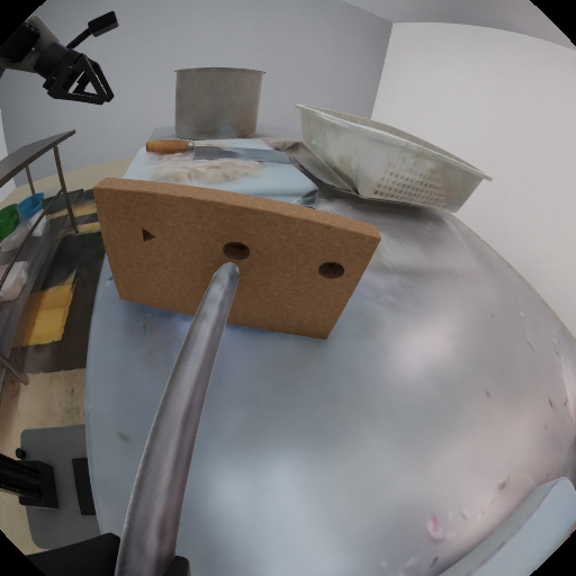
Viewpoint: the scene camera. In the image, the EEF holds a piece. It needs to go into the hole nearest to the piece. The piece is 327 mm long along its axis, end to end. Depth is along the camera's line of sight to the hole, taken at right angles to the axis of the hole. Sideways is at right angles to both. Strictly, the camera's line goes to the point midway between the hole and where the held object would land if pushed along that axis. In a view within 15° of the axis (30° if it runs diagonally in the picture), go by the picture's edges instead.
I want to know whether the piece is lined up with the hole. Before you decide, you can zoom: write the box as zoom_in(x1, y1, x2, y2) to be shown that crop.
zoom_in(170, 220, 310, 360)
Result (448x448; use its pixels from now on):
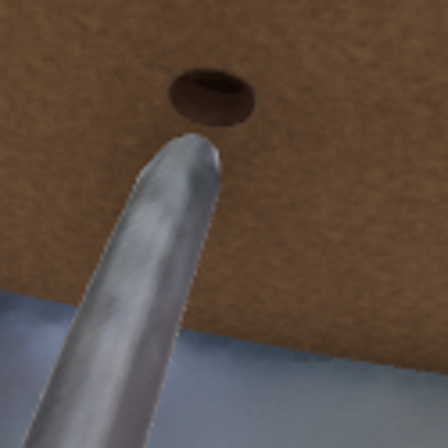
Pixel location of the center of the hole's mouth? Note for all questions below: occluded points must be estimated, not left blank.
(211, 99)
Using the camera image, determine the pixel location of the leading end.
(195, 143)
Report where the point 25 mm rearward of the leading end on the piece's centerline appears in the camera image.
(165, 224)
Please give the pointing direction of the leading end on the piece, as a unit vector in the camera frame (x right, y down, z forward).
[0.03, -0.59, 0.81]
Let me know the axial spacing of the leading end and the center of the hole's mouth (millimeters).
13.6 mm
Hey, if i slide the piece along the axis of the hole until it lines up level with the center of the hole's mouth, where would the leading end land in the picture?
(209, 101)
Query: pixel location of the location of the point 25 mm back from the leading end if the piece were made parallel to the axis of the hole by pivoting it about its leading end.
(166, 237)
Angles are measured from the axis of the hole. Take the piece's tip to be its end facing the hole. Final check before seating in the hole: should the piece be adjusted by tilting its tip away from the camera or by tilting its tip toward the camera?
It should be adjusted by tilting its tip 7° toward the camera.
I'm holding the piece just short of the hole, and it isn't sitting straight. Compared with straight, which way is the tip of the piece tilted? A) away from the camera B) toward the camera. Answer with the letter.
A
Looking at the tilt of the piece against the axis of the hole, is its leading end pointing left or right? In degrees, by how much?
right, 2°
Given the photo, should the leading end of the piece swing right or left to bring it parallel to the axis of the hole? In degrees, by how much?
left, 2°
